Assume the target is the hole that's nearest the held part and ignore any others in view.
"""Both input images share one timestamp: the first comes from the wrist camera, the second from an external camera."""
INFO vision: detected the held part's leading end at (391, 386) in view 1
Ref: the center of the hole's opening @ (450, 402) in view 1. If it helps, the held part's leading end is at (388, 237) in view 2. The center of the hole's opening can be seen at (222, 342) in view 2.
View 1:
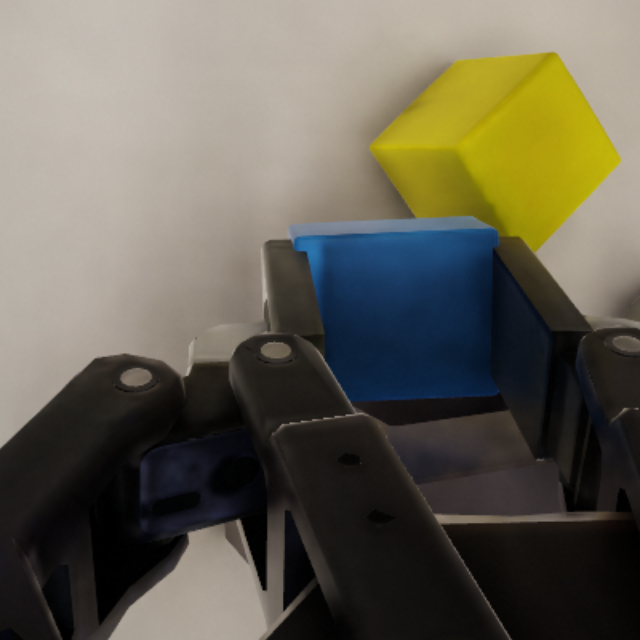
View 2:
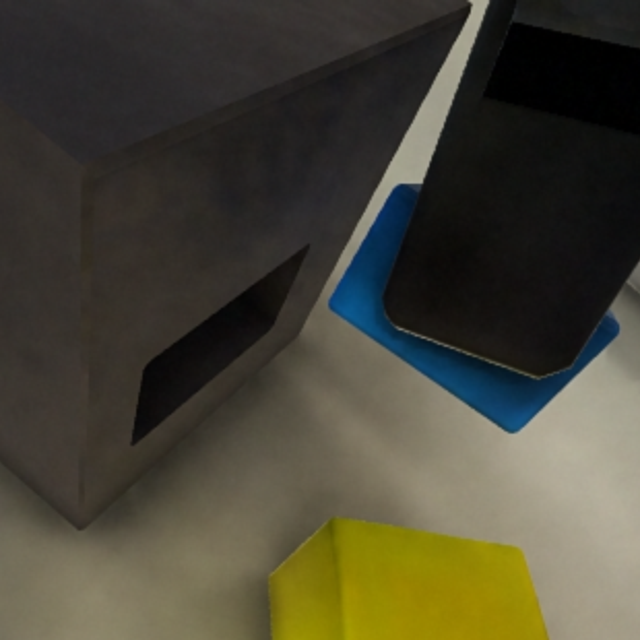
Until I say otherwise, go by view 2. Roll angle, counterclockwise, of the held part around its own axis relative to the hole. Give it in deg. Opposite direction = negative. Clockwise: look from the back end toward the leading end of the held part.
-19

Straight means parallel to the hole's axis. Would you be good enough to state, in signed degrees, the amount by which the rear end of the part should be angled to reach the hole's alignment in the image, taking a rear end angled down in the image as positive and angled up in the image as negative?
+4°

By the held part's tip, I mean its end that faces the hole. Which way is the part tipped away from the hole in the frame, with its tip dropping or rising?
dropping

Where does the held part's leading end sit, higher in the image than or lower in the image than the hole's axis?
Higher

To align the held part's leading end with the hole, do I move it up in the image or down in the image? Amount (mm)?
26.0 mm down
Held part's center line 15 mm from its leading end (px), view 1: (389, 305)
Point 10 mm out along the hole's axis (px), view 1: (449, 353)
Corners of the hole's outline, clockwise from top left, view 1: (344, 401), (501, 380), (559, 402), (391, 427)
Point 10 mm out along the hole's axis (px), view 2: (273, 384)
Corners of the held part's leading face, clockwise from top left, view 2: (396, 179), (442, 180), (384, 272), (322, 308)
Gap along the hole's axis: 9.4 mm
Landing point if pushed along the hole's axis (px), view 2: (339, 198)
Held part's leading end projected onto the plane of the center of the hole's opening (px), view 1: (392, 438)

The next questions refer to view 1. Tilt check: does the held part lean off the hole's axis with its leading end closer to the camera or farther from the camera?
Farther

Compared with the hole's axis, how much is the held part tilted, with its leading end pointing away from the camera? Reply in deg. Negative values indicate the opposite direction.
4
